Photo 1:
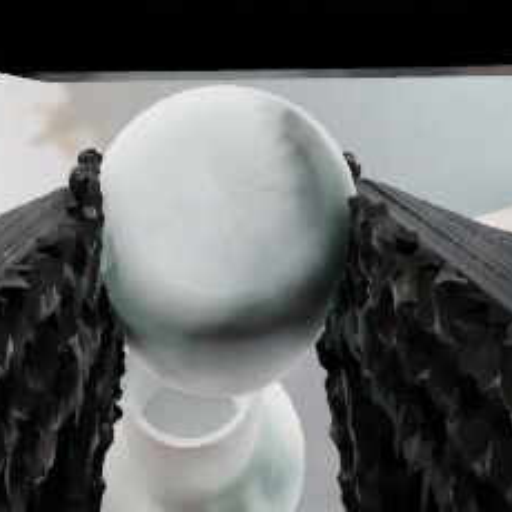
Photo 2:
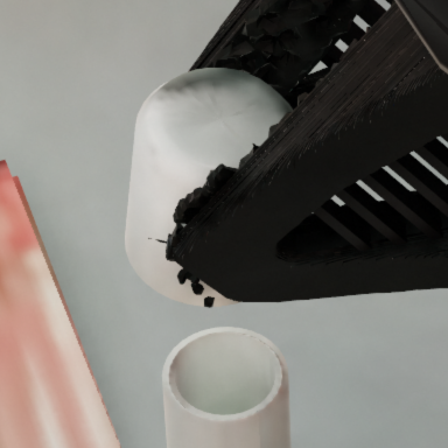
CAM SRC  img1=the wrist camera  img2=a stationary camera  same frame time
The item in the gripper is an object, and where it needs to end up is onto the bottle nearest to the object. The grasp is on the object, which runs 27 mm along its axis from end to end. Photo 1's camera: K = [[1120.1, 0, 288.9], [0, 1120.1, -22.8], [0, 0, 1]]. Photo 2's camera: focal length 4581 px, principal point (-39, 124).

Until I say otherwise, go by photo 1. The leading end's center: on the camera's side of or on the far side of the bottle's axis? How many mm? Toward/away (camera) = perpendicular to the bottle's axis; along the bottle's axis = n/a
far side, 2 mm

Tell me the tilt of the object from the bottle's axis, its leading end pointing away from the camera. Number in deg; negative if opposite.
6

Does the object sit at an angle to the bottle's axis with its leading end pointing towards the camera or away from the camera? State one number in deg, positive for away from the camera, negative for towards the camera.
6

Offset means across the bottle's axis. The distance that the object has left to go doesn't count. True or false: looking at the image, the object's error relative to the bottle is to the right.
True

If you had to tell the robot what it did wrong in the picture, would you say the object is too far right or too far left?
I'd say it's too far right.

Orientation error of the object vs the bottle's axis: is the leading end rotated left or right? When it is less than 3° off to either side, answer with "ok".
ok

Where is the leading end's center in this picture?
(221, 281)

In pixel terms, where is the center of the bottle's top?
(189, 375)

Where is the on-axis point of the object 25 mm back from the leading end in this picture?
(225, 205)

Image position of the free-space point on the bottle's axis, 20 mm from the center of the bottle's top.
(189, 319)

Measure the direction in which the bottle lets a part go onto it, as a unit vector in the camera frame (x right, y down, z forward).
[-0.07, 0.59, 0.80]

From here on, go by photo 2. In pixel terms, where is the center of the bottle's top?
(225, 375)

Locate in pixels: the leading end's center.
(205, 243)

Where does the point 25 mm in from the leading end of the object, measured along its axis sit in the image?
(218, 129)

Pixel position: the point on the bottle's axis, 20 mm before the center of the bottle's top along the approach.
(220, 289)

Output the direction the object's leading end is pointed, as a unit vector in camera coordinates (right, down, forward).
[-0.03, 0.66, 0.75]

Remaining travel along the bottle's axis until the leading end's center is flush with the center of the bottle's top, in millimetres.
27 mm

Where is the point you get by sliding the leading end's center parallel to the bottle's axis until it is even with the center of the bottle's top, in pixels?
(212, 359)

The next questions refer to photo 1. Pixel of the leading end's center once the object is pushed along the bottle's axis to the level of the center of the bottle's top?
(216, 361)

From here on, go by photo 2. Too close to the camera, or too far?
Too far.

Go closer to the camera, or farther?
Closer.
